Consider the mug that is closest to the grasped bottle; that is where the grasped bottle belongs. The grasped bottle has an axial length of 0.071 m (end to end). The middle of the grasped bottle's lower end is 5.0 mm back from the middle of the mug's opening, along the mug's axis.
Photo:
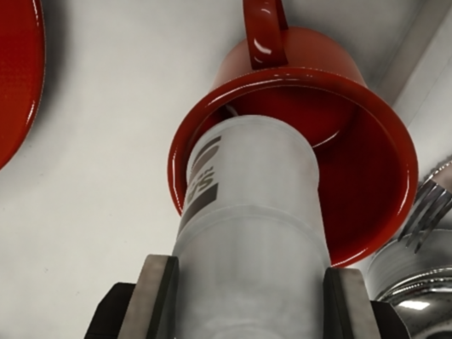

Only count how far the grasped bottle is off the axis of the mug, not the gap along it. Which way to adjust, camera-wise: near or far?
Far.

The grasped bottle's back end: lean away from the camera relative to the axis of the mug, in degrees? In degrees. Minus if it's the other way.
-7

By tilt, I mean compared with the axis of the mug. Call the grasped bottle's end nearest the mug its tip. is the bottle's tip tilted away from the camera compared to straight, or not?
yes

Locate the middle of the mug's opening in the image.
[290, 187]

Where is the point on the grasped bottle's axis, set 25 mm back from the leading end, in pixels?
[251, 217]

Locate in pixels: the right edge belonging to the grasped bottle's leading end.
[317, 178]

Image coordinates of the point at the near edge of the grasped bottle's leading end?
[255, 114]

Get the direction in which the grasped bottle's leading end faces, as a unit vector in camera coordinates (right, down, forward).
[0.02, -0.31, 0.95]

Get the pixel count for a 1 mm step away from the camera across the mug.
2.2

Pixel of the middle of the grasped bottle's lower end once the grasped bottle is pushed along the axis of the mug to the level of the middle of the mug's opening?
[253, 166]

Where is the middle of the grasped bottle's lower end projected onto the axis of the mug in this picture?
[290, 196]

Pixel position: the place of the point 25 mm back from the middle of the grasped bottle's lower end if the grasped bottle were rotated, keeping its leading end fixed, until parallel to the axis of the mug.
[245, 225]
